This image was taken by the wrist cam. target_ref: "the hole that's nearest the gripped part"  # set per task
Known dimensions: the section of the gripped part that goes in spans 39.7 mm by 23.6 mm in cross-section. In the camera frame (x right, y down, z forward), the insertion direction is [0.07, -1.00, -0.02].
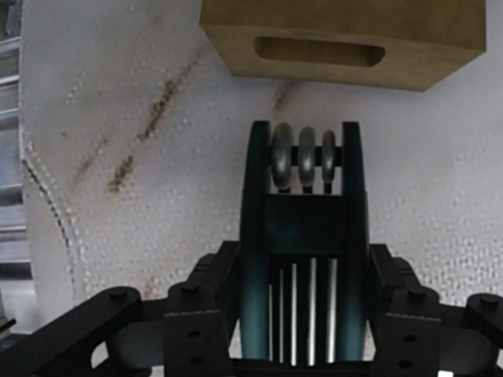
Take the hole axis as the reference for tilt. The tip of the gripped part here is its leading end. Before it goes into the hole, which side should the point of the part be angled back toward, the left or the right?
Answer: It should be angled back toward the right.

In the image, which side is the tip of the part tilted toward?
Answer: Left

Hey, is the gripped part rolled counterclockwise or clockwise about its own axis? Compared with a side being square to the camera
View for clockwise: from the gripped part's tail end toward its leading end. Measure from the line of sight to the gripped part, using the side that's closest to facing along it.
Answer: counterclockwise

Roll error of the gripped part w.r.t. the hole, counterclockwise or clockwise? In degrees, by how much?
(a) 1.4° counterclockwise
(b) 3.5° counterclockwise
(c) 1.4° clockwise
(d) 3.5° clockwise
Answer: b

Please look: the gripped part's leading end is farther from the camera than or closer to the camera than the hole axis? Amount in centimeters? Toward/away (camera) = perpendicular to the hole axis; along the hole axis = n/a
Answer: closer, 0.93 cm

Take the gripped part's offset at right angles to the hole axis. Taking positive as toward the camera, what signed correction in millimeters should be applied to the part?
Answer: -9.3 mm

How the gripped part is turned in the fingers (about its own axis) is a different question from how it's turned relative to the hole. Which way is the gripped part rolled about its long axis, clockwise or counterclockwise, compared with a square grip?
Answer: counterclockwise

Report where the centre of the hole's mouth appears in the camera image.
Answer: [318, 52]

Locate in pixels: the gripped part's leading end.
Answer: [306, 120]

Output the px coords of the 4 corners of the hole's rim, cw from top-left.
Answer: [249, 35], [390, 47], [375, 68], [257, 58]

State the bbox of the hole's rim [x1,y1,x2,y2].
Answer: [249, 35, 390, 68]

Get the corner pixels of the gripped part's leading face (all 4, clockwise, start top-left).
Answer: [250, 118], [360, 119], [357, 123], [255, 122]

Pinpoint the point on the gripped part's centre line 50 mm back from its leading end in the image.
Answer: [303, 274]

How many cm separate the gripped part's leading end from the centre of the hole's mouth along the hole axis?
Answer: 2.59 cm

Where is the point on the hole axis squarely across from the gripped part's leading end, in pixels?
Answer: [313, 124]

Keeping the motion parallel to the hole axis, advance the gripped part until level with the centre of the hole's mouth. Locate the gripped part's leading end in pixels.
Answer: [311, 44]

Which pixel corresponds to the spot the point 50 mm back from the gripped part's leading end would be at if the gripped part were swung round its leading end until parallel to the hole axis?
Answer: [294, 273]
